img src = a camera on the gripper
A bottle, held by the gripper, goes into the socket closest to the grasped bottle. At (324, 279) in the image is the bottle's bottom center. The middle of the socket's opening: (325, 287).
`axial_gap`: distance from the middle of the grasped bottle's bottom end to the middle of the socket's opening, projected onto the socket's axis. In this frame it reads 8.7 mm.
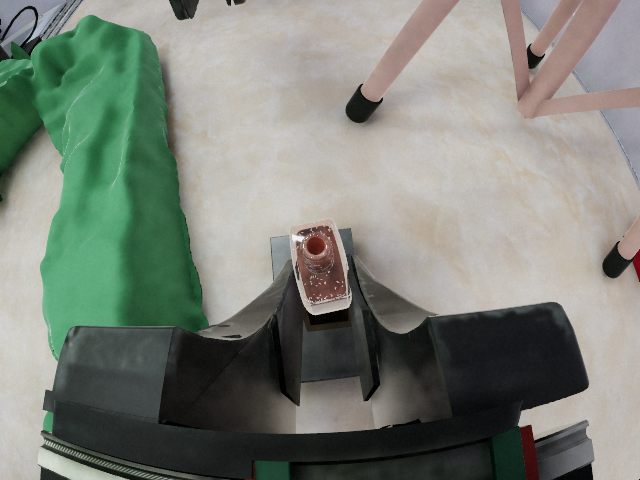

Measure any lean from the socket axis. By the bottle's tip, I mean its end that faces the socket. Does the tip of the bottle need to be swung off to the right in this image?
No.

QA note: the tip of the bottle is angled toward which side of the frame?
Right

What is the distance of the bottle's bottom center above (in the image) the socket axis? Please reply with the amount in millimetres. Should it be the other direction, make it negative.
1.9

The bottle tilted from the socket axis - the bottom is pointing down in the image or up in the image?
Down

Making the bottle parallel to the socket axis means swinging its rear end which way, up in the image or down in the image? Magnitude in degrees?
Down, 3°

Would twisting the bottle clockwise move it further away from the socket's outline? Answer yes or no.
No

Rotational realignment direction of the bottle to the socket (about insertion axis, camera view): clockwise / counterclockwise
clockwise

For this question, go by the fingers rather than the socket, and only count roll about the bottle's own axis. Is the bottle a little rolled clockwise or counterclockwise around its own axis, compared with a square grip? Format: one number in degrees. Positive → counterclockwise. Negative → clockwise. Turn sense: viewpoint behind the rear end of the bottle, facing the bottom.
8
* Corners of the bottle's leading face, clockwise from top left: (298, 253), (337, 245), (352, 307), (310, 316)
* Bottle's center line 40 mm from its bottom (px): (316, 250)
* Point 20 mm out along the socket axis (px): (325, 278)
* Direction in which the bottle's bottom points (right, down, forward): [0.08, 0.39, 0.92]
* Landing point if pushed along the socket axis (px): (324, 283)
